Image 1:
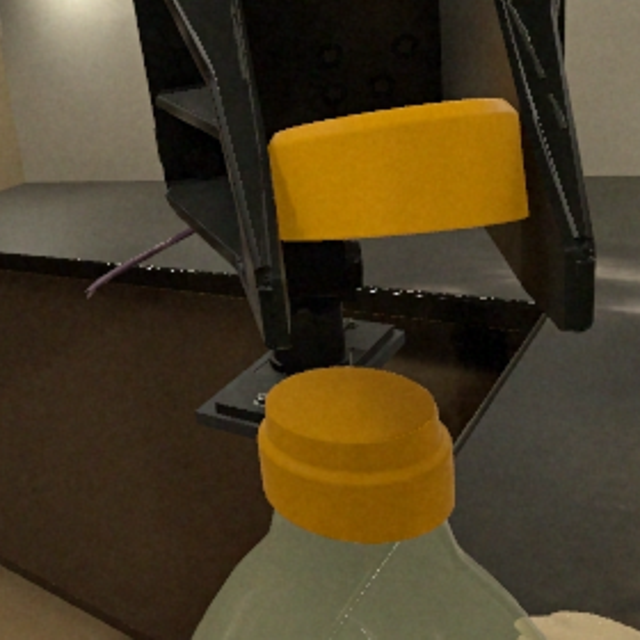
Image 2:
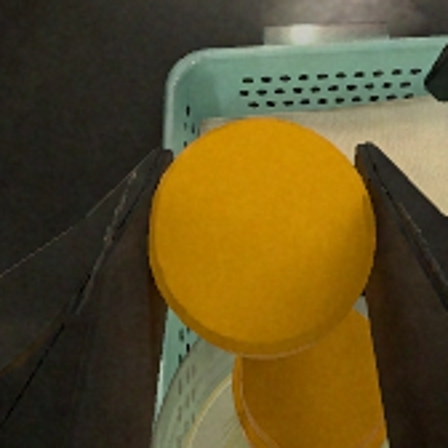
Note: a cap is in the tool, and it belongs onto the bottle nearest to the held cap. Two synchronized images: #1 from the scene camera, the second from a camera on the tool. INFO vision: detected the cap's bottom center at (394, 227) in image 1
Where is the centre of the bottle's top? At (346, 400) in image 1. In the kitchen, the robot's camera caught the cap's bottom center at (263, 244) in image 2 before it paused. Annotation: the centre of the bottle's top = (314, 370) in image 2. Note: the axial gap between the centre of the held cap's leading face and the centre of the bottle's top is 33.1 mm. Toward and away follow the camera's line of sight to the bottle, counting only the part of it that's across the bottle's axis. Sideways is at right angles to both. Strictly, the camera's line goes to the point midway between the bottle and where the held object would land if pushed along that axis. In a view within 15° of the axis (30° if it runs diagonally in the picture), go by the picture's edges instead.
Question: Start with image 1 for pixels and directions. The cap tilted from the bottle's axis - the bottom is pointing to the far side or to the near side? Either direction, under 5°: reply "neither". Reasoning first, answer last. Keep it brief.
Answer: If it were straight, the cap would be seen about 74° from end-on
It's seen about 87° from end-on
Its back end leans 87 - 74 = 13° to the far side, so its bottom points to the near side
Answer: Near side
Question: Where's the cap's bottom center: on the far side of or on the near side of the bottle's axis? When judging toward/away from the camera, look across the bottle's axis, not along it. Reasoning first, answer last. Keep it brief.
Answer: Image 1: bottom at (394, 227), bottle at (346, 400)
Image 2: bottom at (263, 244), bottle at (314, 370)
Let g be the gap along the axis, d the offset away from image 1's camera, and s the offset to the right in image 1
s ≈ 8.9 mm
In image 1 it looks 24.6 mm out along the axis: 0.88 g + 0.47 d - 0.02 s = 24.6
In image 2 it looks 17.3 mm out along the axis: 0.25 g - 0.97 d = 17.3
Solving: g = 33.1 mm, d = -9.3 mm
Answer: Near side
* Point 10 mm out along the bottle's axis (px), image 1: (341, 346)
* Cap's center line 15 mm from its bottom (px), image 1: (382, 125)
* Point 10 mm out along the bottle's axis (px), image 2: (315, 354)
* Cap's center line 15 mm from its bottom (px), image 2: (260, 226)
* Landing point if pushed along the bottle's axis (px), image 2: (269, 312)
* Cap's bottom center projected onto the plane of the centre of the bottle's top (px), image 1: (409, 430)
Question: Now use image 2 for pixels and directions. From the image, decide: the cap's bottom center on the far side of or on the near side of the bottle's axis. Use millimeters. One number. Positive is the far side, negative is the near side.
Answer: 10.3
